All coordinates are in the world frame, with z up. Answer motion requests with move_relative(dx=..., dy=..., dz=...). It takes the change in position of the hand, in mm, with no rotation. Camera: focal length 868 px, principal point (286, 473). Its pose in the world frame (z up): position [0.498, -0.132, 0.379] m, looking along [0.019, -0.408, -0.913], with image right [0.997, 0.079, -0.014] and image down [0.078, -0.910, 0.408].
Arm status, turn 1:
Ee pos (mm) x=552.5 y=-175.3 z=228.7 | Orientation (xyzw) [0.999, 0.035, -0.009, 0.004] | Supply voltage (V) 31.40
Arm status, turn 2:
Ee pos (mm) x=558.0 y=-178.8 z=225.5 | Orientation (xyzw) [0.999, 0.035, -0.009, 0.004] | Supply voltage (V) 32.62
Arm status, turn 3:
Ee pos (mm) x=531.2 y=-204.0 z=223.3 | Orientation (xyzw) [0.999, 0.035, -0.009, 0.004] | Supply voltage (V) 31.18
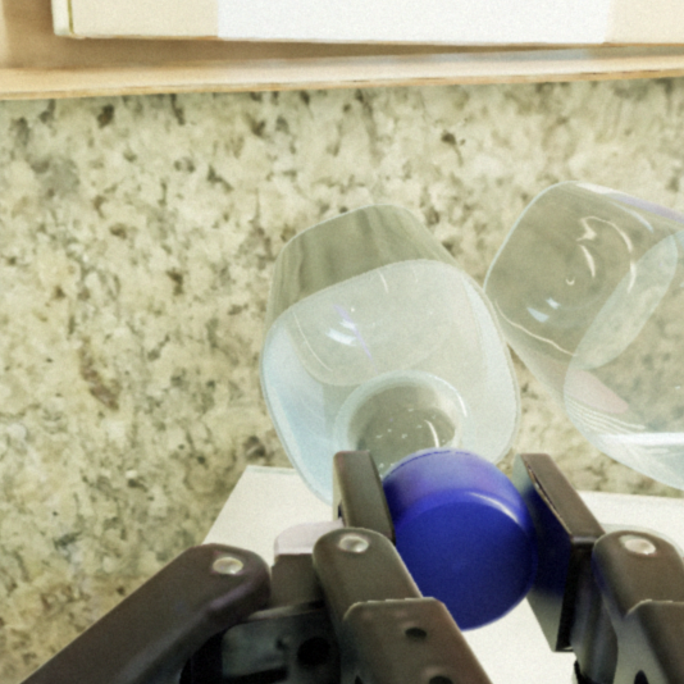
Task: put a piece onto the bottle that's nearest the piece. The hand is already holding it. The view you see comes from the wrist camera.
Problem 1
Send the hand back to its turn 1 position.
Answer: move_relative(dx=21.3, dy=28.7, dz=5.4)
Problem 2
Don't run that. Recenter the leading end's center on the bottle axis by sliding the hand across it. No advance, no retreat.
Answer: move_relative(dx=-3.1, dy=1.2, dz=0.0)
